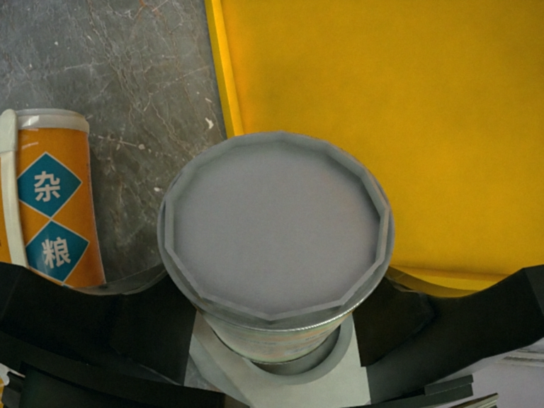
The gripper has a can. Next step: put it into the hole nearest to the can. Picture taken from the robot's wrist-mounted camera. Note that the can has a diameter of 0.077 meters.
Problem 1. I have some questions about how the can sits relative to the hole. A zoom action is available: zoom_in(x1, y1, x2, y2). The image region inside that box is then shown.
zoom_in(120, 88, 440, 408)
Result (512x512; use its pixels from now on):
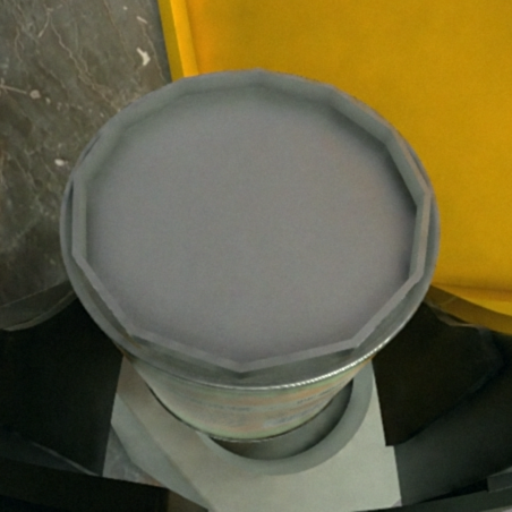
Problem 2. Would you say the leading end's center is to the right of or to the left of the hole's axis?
Left
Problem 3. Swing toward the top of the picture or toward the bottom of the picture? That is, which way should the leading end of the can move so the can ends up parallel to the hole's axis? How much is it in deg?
19° up
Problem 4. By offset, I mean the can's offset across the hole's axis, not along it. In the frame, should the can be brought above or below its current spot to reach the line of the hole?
Below
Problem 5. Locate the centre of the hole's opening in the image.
(282, 384)
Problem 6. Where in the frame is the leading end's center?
(245, 332)
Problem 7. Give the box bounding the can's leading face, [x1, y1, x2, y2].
[135, 238, 353, 442]
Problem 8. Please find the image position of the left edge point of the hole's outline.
(183, 385)
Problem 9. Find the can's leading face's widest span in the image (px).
218
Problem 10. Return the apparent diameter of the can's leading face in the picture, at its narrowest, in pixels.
202
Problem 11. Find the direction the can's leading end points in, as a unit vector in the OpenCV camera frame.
[-0.01, 0.61, 0.79]
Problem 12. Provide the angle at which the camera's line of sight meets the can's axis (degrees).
19
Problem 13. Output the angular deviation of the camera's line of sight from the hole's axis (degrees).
14
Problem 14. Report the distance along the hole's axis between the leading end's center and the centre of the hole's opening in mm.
Hard to tell when looking along the axis: roughly 13 to 32 mm. A look from the side would help.
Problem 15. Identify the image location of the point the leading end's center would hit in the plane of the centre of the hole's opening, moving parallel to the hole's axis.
(238, 332)
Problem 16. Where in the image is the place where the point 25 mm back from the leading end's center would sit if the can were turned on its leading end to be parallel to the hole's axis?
(256, 333)
